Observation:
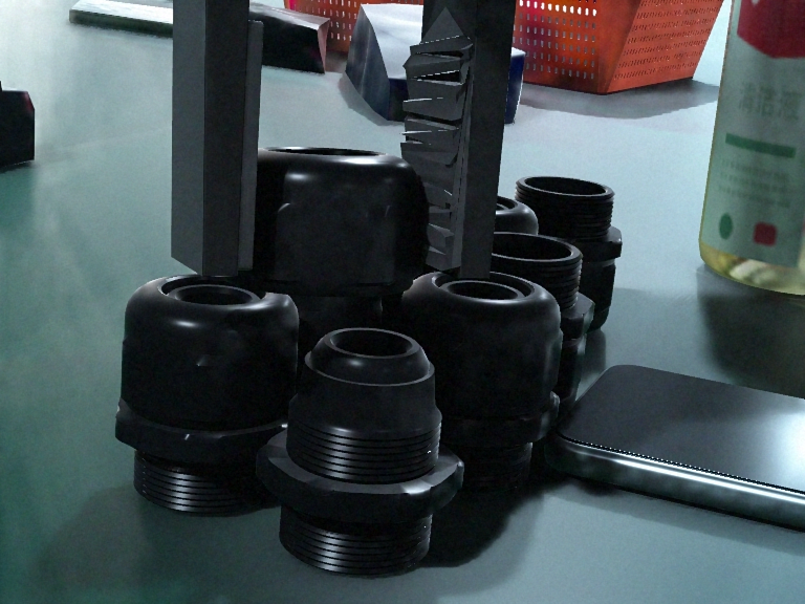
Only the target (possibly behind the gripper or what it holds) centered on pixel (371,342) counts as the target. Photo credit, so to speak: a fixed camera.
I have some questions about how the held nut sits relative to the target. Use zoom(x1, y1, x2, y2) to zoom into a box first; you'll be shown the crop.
zoom(140, 90, 480, 430)
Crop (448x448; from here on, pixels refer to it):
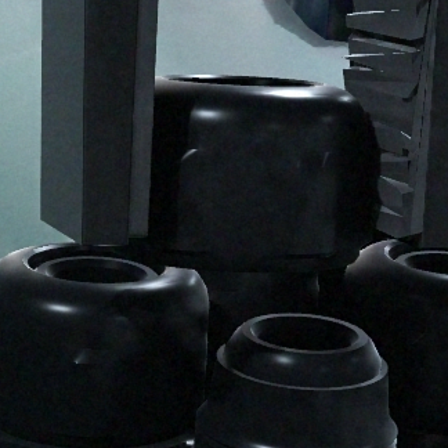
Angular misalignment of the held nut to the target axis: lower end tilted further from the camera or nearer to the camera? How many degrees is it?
nearer, 7°
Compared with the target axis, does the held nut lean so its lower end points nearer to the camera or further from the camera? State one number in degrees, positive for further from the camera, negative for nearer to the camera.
-7
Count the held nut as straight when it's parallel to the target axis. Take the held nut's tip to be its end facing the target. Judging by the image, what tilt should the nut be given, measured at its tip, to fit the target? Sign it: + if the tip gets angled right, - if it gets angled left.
-2°
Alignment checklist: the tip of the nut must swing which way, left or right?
left
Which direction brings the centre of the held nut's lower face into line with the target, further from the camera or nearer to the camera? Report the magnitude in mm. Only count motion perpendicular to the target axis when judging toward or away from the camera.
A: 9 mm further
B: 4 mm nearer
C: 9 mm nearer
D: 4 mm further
D
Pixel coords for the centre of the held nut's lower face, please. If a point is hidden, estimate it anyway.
(235, 253)
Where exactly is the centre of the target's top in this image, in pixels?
(304, 332)
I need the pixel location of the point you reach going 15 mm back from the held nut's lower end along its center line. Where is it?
(239, 156)
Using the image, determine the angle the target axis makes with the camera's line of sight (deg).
72°
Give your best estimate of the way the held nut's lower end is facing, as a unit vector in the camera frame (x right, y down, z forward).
[-0.05, 0.99, 0.16]
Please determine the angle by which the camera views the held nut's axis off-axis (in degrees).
81°
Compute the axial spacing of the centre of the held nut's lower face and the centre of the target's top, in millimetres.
13 mm
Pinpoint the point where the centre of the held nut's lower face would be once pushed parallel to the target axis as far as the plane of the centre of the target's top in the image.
(229, 333)
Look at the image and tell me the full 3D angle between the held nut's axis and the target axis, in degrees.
7°
